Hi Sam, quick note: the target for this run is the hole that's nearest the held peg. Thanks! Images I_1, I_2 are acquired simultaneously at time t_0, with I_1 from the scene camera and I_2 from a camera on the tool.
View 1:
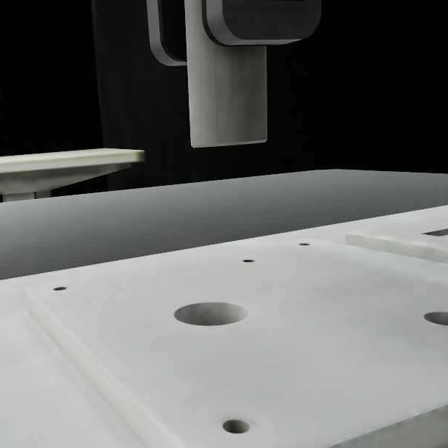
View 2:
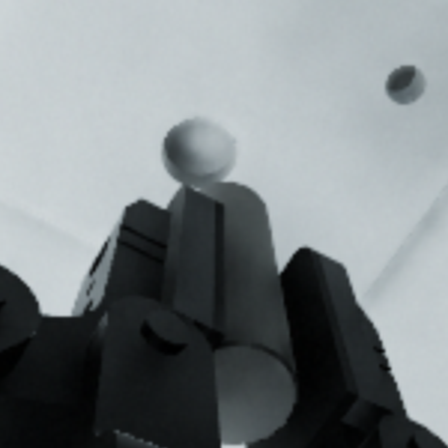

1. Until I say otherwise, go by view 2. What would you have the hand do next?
Move the held peg 4.7 mm left and 2.1 mm to the far side. Then slide it straight in.
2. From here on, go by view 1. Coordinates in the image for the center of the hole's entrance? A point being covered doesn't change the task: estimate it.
(210, 312)
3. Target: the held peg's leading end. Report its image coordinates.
(228, 144)
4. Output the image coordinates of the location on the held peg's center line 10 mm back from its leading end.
(227, 95)
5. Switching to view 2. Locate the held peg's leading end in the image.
(225, 220)
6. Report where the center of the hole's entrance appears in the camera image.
(199, 153)
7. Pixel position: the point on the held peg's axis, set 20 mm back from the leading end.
(228, 276)
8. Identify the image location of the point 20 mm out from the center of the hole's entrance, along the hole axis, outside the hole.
(199, 190)
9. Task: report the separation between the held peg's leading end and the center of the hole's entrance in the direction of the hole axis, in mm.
37.9
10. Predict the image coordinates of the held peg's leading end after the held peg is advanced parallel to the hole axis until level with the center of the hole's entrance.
(220, 144)
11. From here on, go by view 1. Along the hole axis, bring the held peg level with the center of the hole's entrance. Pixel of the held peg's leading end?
(233, 312)
